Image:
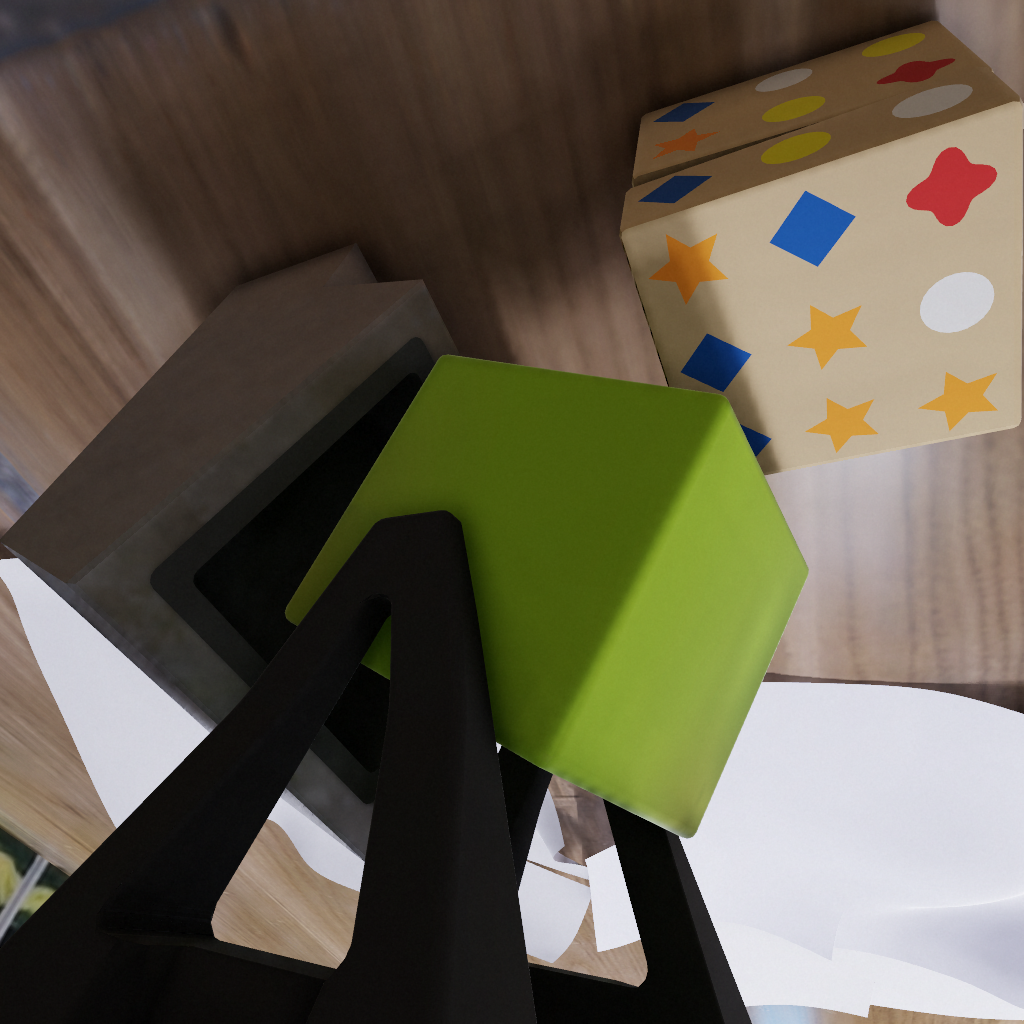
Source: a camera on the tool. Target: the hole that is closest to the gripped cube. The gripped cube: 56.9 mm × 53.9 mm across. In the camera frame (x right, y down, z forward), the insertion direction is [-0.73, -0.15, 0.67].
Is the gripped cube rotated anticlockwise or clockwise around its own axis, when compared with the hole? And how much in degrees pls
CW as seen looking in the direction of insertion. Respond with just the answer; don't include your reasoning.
Anticlockwise, 18°

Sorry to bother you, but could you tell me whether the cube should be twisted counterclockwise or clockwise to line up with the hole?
Clockwise

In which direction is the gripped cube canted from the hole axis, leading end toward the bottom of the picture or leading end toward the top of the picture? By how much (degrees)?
Up, 4°

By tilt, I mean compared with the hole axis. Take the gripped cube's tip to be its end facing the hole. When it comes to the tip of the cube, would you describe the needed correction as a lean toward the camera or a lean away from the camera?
Away

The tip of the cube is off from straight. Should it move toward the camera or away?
away

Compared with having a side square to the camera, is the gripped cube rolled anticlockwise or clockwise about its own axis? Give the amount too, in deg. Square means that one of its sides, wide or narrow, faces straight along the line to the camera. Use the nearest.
Clockwise, 12°

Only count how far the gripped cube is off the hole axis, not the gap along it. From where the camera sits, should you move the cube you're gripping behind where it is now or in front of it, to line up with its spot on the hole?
In front

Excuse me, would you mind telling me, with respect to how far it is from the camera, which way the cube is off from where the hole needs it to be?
Too far from the camera
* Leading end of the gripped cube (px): (452, 547)
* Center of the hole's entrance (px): (392, 577)
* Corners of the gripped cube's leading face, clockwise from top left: (439, 349), (573, 501), (462, 711), (276, 614)
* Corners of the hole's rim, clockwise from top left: (188, 578), (414, 368), (528, 576), (372, 776)
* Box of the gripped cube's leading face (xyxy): [276, 349, 573, 711]
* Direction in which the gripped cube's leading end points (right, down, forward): [-0.74, -0.23, 0.63]
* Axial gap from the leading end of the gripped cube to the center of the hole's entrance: 8.1 mm
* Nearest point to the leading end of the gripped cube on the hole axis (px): (418, 586)
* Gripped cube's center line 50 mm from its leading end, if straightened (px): (670, 607)
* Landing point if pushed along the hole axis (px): (425, 540)
